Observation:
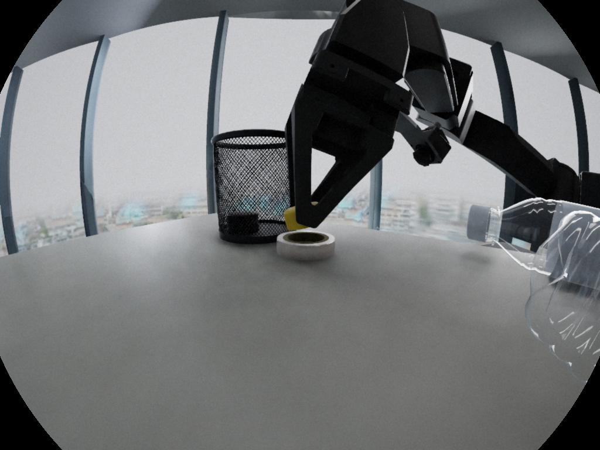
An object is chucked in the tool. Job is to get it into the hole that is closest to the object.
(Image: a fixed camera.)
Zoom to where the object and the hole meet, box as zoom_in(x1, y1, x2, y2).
zoom_in(260, 190, 360, 290)
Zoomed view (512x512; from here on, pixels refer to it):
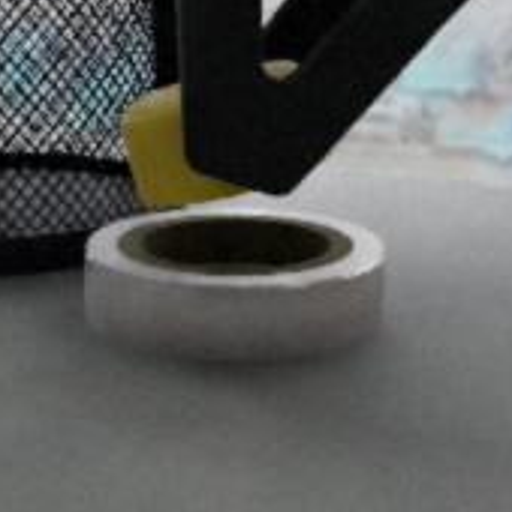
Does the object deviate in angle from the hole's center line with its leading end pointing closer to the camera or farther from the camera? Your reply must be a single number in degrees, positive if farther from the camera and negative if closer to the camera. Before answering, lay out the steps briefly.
If it were straight, the object would be seen about 78° from end-on
It's seen about 77° from end-on
Its tail end leans 78 - 77 = 1° closer to the camera, so its leading end points farther from the camera
=> 1
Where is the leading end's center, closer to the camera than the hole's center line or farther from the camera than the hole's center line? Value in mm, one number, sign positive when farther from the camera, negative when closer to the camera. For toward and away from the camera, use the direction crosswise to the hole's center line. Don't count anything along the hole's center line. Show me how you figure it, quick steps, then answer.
Leading end at (235, 171), hole at (235, 242)
Gap along the axis ≈ 13.8 mm
Pushed straight in, it lands at (234, 262)
Its miss has a component of 20.6 px closer to the camera
Scale that way ≈ 1.75 px/mm
Offset = 20.6 / 1.75 = 11.8 mm
=> -11.8
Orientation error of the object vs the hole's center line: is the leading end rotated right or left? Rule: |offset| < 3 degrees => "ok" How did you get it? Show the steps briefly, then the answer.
Leading end at (235, 171)
10 mm back along its center line: (218, 105)
If it were straight, that would be at (235, 102)
The difference has a component of 17.9 px left
At about 7.01 px/mm, that's 17.9 / 7.01 = 2.6 mm
Its tail end leans asin(2.6 / 10) = 15° that way, so its leading end points right
=> right
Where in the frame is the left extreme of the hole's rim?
(139, 241)
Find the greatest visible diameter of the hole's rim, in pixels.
192
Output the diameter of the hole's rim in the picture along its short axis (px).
50
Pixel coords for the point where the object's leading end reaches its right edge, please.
(333, 146)
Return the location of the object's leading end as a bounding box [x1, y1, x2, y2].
[139, 139, 333, 206]
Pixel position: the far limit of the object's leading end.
(234, 149)
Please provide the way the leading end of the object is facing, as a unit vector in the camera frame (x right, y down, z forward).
[0.25, 0.94, 0.23]
